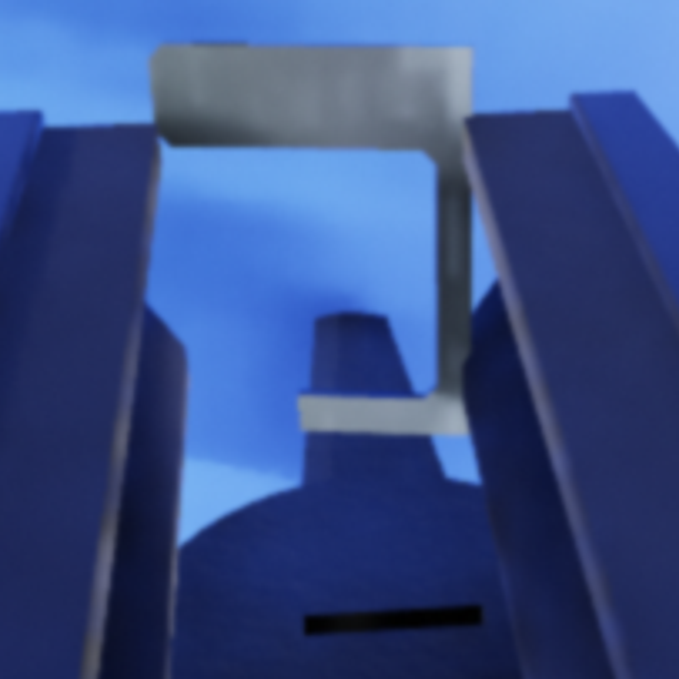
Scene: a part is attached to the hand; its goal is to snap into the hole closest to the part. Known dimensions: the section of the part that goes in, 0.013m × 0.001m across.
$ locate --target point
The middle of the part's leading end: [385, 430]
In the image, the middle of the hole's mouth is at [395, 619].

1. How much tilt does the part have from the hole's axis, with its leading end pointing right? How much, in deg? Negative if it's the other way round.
+1
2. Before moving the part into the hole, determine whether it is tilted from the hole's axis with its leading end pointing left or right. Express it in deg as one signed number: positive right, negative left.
+1
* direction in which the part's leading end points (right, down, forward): [0.01, 0.89, 0.45]
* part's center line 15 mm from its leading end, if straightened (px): [385, 250]
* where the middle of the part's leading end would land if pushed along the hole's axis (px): [384, 582]
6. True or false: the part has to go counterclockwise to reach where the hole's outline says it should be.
True.
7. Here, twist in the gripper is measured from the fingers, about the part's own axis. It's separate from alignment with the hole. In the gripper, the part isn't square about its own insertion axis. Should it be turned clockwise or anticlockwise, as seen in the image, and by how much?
anticlockwise, 11°
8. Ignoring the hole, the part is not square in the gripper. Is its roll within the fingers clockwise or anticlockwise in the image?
Clockwise
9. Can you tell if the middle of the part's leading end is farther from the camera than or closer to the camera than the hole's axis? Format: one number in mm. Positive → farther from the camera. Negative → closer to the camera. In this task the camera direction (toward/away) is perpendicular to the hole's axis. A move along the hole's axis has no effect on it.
+4.8
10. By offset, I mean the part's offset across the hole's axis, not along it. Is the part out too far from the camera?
Yes
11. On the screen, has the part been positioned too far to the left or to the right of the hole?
It has been positioned too far to the left.
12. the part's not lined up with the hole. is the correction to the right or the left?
to the right
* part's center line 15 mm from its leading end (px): [380, 244]
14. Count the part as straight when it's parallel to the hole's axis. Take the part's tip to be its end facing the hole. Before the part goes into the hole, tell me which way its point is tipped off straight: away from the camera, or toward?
Toward
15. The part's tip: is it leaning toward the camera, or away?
toward
